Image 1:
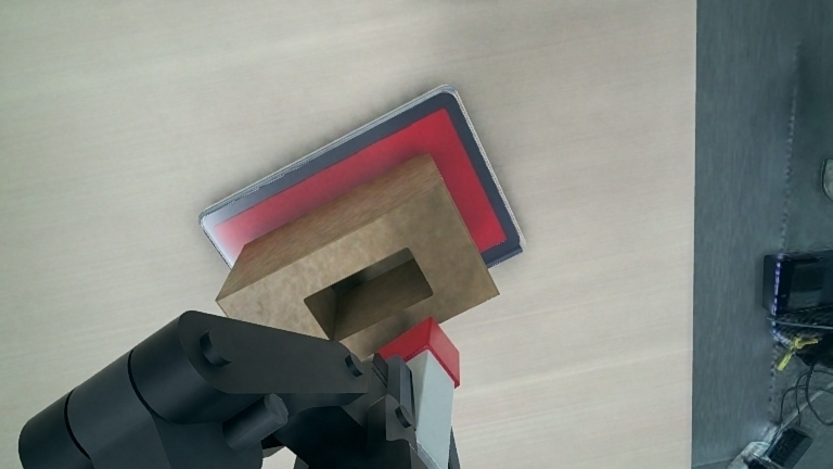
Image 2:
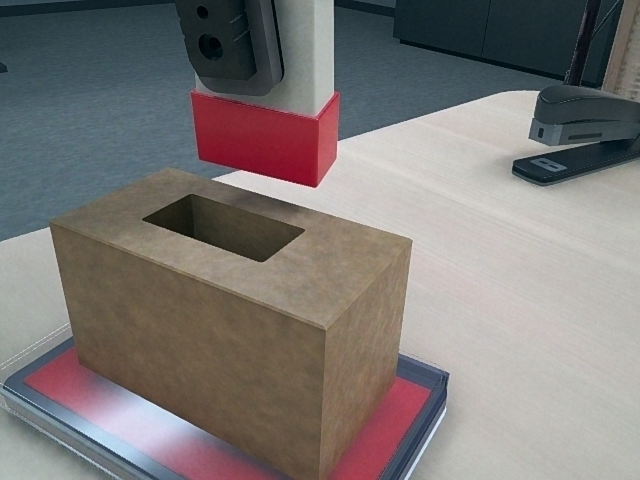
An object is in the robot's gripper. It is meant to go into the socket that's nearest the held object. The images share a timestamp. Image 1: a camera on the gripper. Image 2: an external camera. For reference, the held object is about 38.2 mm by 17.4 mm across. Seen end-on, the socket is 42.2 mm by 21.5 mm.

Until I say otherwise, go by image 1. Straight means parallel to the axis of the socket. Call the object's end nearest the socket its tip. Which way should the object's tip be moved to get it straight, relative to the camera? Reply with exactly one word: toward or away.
toward

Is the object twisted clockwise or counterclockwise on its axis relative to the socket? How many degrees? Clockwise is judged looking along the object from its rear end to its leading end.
counterclockwise, 10°

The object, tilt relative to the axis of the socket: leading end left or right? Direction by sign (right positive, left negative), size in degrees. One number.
9

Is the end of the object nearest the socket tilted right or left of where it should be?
right

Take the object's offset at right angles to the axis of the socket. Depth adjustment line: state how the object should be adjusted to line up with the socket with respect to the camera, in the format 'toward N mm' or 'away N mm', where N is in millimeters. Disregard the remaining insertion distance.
toward 20.7 mm

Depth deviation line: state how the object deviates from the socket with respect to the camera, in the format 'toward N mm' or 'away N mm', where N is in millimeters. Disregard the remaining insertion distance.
away 20.7 mm
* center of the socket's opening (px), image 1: [369, 296]
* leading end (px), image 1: [402, 362]
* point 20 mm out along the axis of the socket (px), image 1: [369, 325]
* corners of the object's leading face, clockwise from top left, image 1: [344, 371], [431, 315], [460, 353], [374, 407]
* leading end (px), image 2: [267, 159]
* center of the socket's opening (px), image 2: [223, 224]
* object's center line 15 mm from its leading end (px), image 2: [266, 114]
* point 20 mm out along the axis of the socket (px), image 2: [219, 158]
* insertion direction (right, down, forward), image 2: [-0.03, 0.87, 0.49]
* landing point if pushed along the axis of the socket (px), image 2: [268, 195]
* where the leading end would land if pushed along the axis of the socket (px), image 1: [399, 344]
